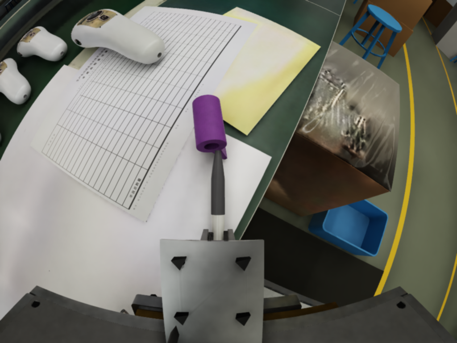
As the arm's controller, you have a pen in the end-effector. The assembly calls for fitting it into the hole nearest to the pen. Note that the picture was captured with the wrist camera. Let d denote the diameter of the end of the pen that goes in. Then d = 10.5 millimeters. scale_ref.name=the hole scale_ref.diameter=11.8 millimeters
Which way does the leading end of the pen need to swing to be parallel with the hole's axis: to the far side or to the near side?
Far side

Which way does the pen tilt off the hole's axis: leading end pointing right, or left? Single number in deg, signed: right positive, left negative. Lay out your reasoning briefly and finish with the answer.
Leading end at (217, 150)
50 mm back along its center line: (218, 215)
If it were straight, that would be at (227, 215)
The difference has a component of 9.6 px left
At about 1.35 px/mm, that's 9.6 / 1.35 = 7.1 mm
Its tail end leans asin(7.1 / 50) = 8° that way, so its leading end points right
=> 8
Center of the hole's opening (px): (211, 146)
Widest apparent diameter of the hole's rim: 15 px
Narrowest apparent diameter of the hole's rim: 6 px
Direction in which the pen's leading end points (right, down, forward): [0.00, -1.00, 0.08]
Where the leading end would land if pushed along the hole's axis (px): (217, 146)
